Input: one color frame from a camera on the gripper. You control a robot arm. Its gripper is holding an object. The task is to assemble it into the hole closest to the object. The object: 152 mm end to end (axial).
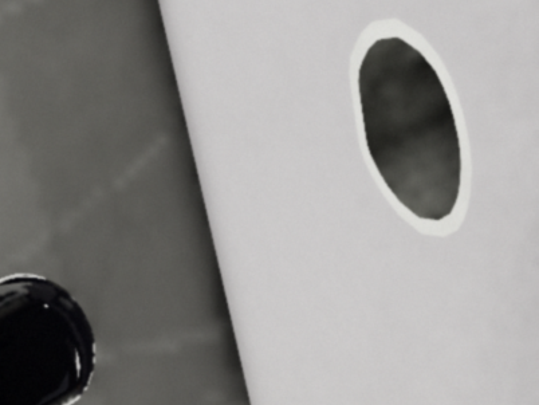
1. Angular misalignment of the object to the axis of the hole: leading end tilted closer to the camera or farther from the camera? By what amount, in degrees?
10° closer
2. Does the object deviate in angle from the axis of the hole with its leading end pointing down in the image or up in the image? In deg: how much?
2° up
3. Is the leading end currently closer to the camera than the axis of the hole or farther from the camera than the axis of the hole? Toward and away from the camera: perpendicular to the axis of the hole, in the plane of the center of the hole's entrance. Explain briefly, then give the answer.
Leading end at [85, 317], hole at [408, 131]
Gap along the axis ≈ 34.5 mm
Pushed straight in, it lands at [433, 149]
Its miss has a component of 14.9 px closer to the camera
Scale that way ≈ 6.35 px/mm
Offset = 14.9 / 6.35 = 2.3 mm
=> Closer
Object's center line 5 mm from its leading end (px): [31, 345]
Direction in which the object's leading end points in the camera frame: [0.89, -0.46, 0.00]
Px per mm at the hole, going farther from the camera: 6.2
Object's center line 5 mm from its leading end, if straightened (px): [31, 343]
